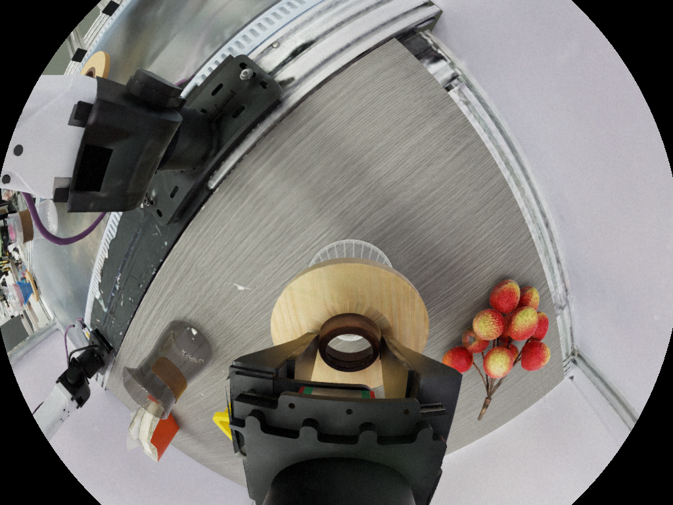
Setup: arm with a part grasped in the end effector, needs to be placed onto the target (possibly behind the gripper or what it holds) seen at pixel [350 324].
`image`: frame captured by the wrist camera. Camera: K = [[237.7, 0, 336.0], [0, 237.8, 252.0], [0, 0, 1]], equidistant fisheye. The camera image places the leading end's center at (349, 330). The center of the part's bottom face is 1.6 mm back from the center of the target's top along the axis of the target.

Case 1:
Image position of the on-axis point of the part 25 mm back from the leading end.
(349, 350)
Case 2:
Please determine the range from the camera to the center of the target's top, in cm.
18.9 cm
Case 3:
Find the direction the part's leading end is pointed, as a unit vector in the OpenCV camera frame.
[0.06, -0.29, 0.96]
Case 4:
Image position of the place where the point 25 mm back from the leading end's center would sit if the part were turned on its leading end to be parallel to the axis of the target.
(349, 350)
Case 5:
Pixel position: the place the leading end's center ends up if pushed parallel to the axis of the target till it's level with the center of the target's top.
(349, 328)
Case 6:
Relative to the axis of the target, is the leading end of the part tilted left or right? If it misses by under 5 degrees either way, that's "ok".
ok
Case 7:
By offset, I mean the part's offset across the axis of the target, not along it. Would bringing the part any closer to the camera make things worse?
No
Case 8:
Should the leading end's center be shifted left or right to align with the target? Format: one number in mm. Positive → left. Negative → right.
0
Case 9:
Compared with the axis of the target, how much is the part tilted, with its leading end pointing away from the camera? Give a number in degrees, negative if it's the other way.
1
